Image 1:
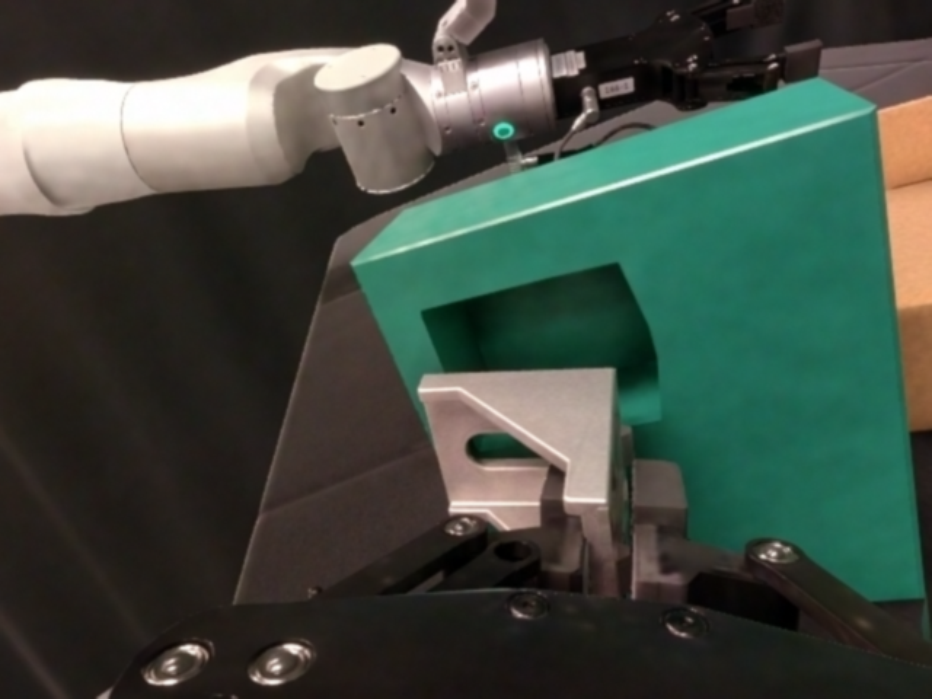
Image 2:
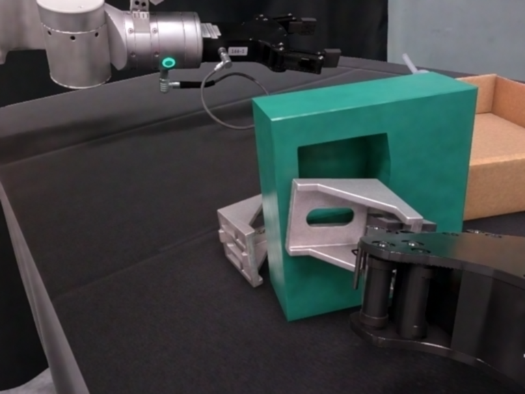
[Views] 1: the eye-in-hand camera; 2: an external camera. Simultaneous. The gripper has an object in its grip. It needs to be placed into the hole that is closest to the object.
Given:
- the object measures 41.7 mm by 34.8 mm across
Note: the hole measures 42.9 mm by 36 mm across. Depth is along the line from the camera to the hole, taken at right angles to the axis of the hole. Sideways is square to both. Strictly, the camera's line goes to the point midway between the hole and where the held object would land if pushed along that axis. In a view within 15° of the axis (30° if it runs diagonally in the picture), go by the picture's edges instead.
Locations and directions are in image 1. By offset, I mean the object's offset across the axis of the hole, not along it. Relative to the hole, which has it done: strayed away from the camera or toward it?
away
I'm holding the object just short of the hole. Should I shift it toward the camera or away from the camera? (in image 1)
I should shift it toward the camera.
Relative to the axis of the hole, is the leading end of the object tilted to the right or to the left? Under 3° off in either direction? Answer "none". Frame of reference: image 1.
none
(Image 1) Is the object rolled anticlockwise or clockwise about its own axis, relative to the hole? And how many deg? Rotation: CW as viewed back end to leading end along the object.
clockwise, 9°
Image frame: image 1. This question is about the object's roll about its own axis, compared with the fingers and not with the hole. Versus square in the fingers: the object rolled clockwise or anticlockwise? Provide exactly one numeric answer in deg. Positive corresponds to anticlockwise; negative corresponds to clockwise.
5
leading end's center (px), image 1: (531, 433)
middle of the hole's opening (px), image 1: (545, 364)
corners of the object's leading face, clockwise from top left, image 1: (448, 420), (615, 415), (618, 446), (455, 449)
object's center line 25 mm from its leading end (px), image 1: (513, 513)
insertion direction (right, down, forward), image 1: [0.22, -0.47, 0.85]
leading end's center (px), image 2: (330, 211)
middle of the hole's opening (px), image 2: (345, 177)
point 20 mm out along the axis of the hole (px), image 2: (364, 195)
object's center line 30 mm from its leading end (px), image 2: (356, 245)
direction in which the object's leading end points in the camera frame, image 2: [-0.22, -0.42, 0.88]
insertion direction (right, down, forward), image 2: [-0.22, -0.41, 0.88]
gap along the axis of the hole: 0.5 mm
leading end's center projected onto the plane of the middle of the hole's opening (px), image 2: (329, 210)
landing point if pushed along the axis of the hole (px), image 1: (531, 432)
